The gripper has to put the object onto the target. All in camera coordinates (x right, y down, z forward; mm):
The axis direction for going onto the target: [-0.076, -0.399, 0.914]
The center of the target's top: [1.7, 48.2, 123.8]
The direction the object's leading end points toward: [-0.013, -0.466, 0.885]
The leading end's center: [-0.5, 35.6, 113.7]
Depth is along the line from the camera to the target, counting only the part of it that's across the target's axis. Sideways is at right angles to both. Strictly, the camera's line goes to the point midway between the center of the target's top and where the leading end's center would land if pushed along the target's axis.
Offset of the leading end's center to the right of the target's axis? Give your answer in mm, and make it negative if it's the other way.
-1.1

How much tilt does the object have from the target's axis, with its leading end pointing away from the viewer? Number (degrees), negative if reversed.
-4

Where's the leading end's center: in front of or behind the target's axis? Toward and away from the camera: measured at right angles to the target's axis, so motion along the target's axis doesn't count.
in front

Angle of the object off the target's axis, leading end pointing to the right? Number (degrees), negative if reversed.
4
